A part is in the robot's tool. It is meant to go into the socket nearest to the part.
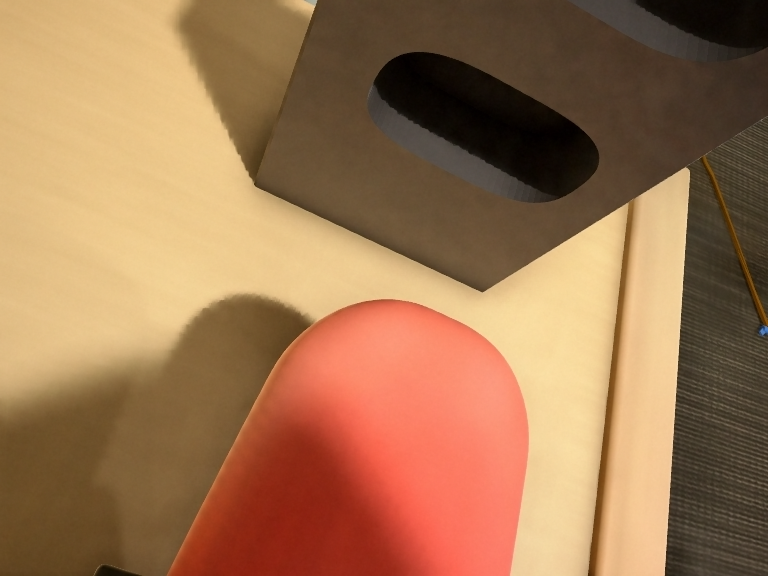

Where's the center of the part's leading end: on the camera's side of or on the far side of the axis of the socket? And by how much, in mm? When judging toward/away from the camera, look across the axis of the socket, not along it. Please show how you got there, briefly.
Leading end at [429, 321], socket at [480, 135]
Gap along the axis ≈ 35.8 mm
Pushed straight in, it lands at [488, 124]
Its miss has a component of 13.3 px towards the camera
Scale that way ≈ 4.11 px/mm
Offset = 13.3 / 4.11 = 3.2 mm
Answer: camera's side, 3.2 mm
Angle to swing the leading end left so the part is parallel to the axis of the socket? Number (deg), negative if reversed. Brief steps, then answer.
Leading end at [429, 321]
30 mm back along its center line: [357, 544]
If it were straight, that would be at [361, 545]
The difference has a component of 4.5 px left
At about 8.48 px/mm, that's 4.5 / 8.48 = 0.5 mm
Its rear end leans asin(0.5 / 30) = 1° that way, so its leading end points right
Answer: +1
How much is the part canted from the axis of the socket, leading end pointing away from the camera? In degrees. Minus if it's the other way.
-1
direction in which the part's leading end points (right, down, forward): [0.31, -0.86, 0.40]
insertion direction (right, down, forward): [0.30, -0.86, 0.41]
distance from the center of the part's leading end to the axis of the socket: 3.3 mm
